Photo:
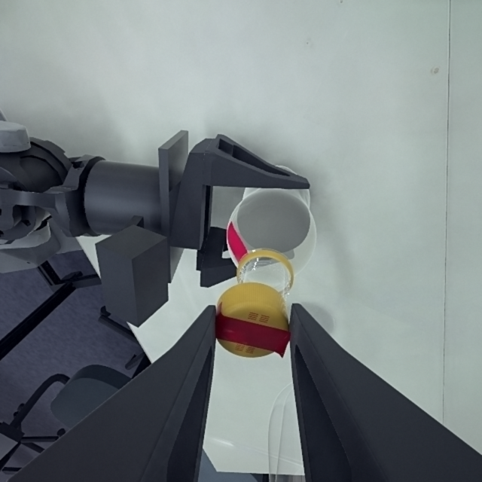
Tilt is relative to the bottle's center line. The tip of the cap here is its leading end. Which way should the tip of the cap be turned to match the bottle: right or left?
Right

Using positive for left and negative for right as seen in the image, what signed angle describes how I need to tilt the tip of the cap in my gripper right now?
-8.1°

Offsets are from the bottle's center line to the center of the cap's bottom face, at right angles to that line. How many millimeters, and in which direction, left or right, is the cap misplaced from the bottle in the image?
3.6 mm, left

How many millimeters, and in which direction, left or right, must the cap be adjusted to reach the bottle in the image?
3.6 mm, right

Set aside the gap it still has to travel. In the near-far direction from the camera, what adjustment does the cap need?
Move it farther from the camera.

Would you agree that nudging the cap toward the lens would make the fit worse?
Yes
